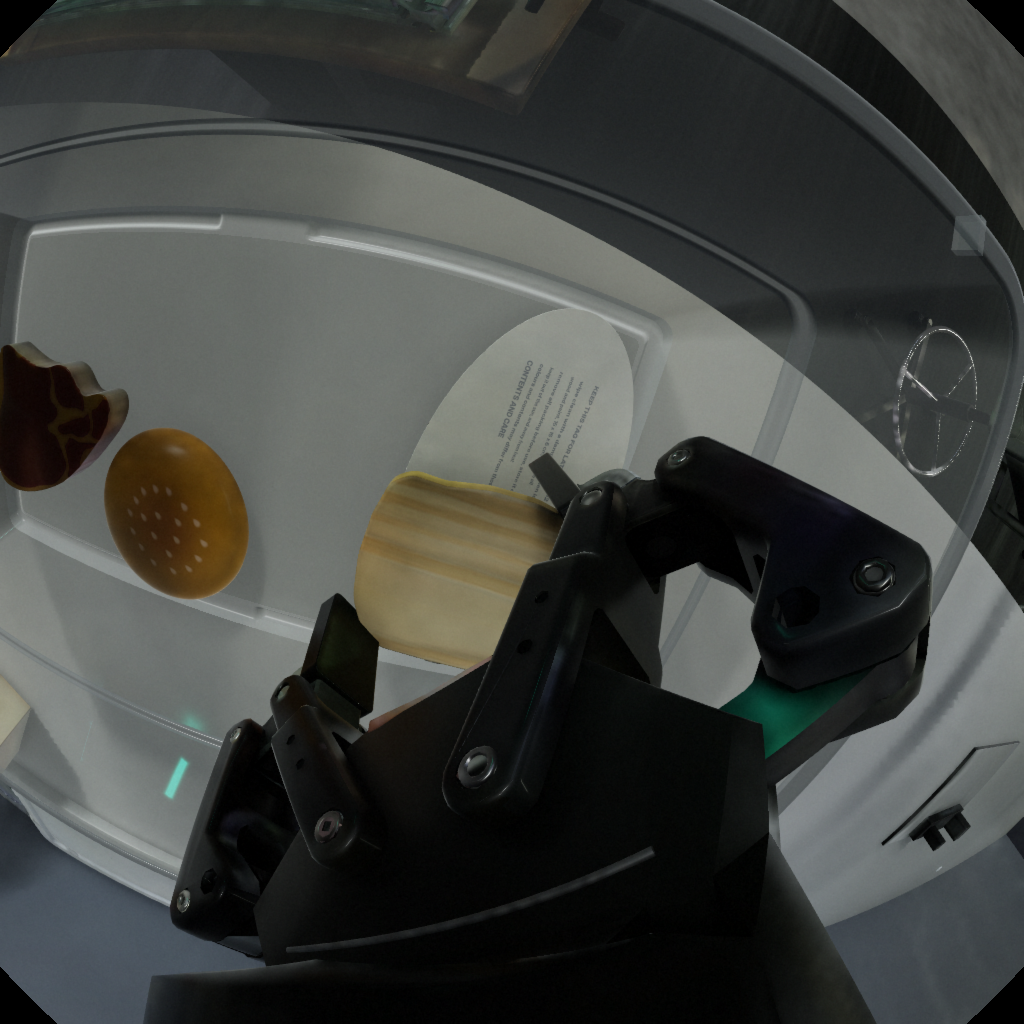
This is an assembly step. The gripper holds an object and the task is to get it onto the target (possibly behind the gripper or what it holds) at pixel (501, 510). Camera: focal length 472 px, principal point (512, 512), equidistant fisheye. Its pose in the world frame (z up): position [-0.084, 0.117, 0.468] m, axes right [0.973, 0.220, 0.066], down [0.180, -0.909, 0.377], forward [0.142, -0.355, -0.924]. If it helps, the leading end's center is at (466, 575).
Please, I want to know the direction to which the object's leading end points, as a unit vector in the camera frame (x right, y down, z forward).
[-0.10, -0.30, 0.95]
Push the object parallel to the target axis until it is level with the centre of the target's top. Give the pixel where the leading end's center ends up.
(467, 548)
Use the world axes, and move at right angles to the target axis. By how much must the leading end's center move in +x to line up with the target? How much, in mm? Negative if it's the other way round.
+9
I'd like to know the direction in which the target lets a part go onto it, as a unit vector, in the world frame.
[0.00, 0.00, -1.00]
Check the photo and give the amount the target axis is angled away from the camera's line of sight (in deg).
22°
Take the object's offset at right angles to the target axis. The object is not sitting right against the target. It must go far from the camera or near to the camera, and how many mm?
Near to the camera, by 14 mm.
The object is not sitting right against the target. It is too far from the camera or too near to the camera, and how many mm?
Too far from the camera, by 14 mm.
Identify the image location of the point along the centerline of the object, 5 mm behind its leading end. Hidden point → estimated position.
(466, 582)
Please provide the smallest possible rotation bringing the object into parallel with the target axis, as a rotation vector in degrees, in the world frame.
[5, -1, 0]
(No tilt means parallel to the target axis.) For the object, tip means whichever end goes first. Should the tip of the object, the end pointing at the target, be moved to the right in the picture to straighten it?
Yes
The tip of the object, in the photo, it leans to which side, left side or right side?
left
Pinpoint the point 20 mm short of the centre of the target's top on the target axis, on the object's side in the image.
(504, 534)
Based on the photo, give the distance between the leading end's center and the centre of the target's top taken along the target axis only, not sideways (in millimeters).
19 mm
